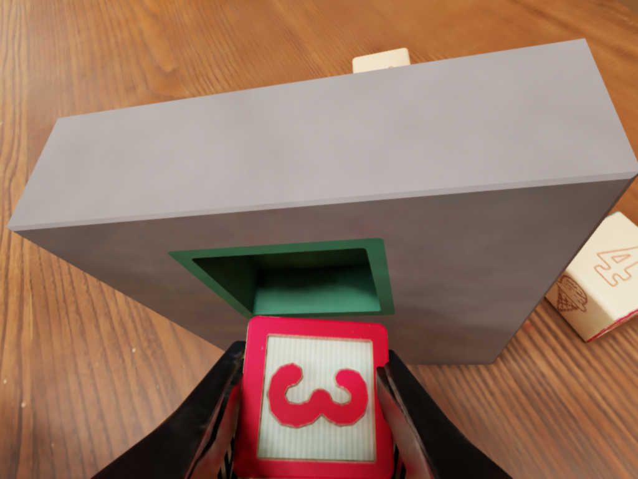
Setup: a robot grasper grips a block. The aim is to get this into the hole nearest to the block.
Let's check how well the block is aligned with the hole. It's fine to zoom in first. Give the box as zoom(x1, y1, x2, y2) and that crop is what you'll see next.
zoom(110, 159, 430, 479)
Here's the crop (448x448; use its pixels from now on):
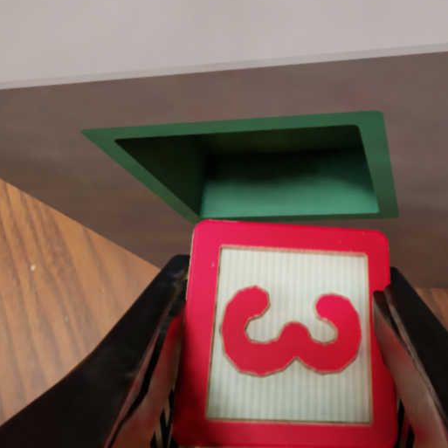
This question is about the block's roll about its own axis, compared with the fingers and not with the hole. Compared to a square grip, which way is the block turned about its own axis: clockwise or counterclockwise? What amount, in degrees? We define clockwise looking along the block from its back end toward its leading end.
clockwise, 6 degrees
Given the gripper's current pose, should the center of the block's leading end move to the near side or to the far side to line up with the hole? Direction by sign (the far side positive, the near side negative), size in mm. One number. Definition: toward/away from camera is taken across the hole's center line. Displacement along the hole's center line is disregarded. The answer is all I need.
-11.2
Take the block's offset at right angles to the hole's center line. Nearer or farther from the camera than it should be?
farther
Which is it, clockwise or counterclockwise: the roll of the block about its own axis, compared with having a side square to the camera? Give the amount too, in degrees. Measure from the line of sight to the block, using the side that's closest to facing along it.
clockwise, 6 degrees
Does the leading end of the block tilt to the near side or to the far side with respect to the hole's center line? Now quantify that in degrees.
near side, 1 degree
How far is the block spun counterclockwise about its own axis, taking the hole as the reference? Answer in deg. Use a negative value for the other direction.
-19
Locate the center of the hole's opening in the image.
[263, 180]
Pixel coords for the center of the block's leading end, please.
[282, 248]
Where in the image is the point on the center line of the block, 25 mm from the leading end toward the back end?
[277, 409]
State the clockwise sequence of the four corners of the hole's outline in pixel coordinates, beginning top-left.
[111, 139], [358, 124], [379, 212], [200, 218]
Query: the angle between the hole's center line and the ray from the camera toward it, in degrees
69 degrees
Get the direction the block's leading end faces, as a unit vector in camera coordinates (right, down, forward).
[0.03, -0.88, 0.47]
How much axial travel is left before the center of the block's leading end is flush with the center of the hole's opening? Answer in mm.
8.0 mm
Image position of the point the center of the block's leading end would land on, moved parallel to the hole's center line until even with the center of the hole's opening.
[285, 204]
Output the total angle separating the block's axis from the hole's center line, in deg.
1 degree
